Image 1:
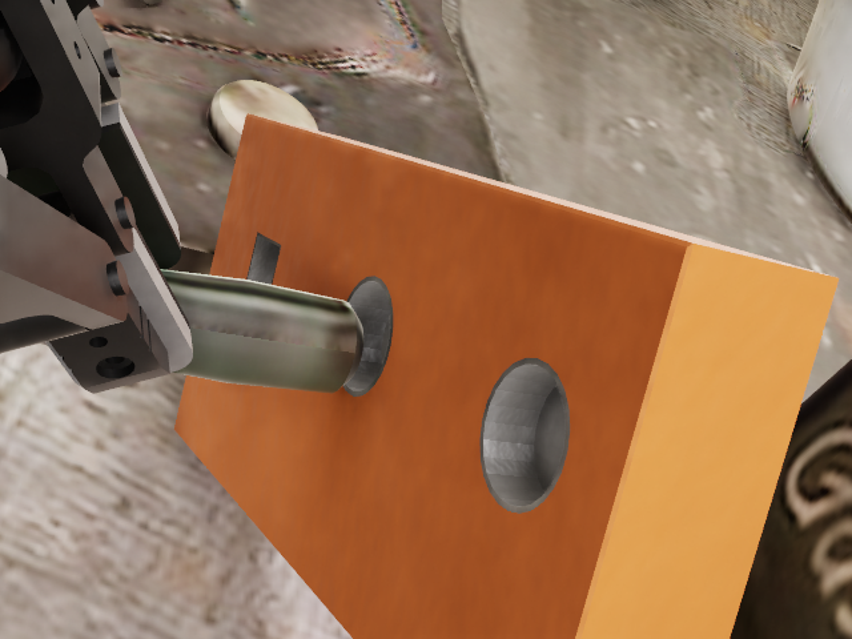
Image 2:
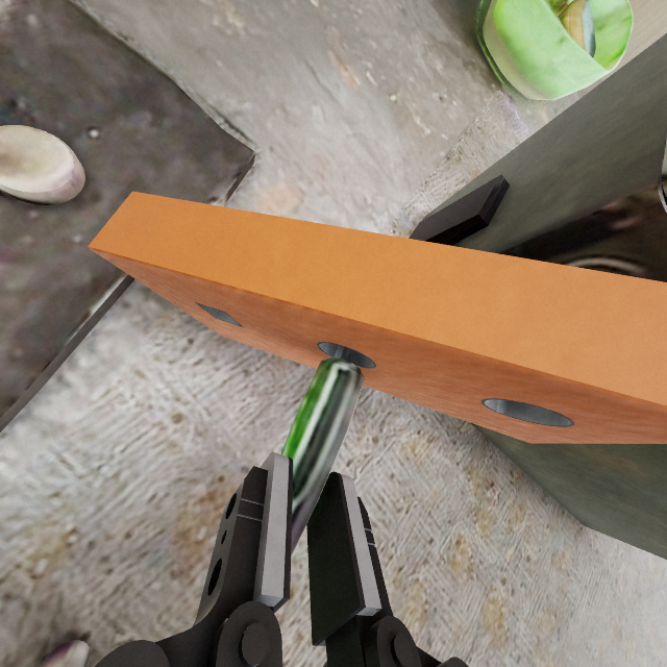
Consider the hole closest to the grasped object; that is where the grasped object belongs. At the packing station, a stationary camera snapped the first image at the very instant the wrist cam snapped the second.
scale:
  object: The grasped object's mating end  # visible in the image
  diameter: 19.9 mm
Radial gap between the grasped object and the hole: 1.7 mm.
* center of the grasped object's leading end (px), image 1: [348, 348]
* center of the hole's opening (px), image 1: [363, 336]
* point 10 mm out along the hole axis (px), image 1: [320, 329]
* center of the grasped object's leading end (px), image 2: [345, 363]
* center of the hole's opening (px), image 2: [346, 355]
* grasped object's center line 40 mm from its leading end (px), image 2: [305, 462]
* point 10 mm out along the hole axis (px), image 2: [337, 378]
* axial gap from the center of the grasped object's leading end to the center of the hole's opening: 3 mm
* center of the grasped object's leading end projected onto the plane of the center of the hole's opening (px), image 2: [347, 358]
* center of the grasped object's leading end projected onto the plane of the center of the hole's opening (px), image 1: [360, 350]
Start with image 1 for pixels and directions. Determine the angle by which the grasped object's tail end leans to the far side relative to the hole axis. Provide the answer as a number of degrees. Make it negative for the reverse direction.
1
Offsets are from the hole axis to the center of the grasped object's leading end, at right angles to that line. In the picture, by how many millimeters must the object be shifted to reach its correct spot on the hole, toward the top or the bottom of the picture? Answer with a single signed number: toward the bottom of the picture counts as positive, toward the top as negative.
-3 mm
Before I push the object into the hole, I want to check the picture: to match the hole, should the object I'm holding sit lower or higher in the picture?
higher
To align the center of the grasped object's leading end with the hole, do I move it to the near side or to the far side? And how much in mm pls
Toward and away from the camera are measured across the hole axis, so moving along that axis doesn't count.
0 mm
